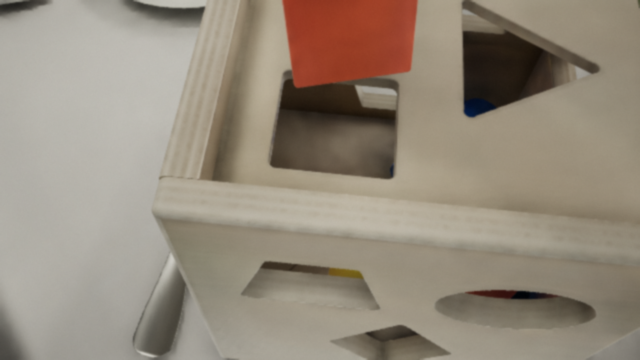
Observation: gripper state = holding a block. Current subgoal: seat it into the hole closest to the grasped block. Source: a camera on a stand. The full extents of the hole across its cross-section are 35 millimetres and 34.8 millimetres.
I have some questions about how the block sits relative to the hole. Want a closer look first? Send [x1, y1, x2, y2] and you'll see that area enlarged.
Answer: [170, 0, 460, 290]
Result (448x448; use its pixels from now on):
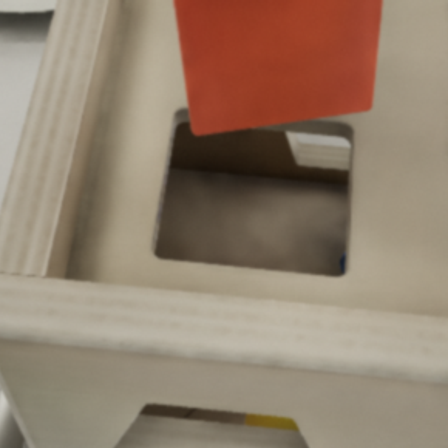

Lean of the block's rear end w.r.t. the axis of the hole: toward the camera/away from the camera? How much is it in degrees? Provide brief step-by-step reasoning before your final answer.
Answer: Lower end at (269, 64)
10 mm back along its center line: (267, 16)
If it were straight, that would be at (273, 19)
The difference has a component of 2.8 px away from the camera
At about 4.58 px/mm, that's 2.8 / 4.58 = 0.6 mm
Its rear end leans asin(0.6 / 10) = 3° that way, so its lower end points toward the camera
Final answer: Away, 3°

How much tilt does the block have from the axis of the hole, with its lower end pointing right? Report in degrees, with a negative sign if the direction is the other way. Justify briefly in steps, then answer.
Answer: Lower end at (269, 64)
10 mm back along its center line: (267, 16)
If it were straight, that would be at (273, 19)
The difference has a component of 6.0 px left
At about 6.38 px/mm, that's 6.0 / 6.38 = 0.9 mm
Its rear end leans asin(0.9 / 10) = 5° that way, so its lower end points right
Final answer: +5

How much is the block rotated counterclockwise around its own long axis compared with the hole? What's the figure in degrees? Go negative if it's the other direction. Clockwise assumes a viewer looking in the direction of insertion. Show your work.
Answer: Across its lower end, its midline runs from (183, 76) to (355, 52)
Matched to the hole, that would run from (183, 62) to (357, 66)
So it's rolled about 14° counterclockwise
Final answer: +14

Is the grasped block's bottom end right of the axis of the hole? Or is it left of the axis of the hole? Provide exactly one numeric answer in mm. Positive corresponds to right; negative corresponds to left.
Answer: +0.2

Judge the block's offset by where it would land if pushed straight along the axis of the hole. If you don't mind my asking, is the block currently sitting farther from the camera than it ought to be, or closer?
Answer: farther

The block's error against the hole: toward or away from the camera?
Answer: Away
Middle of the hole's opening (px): (257, 187)
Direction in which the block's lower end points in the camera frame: [0.06, 0.56, 0.83]
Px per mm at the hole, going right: 5.4

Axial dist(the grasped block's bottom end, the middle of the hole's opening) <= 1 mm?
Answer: No
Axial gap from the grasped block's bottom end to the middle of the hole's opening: 24.6 mm
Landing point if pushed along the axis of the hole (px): (260, 156)
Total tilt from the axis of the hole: 6°
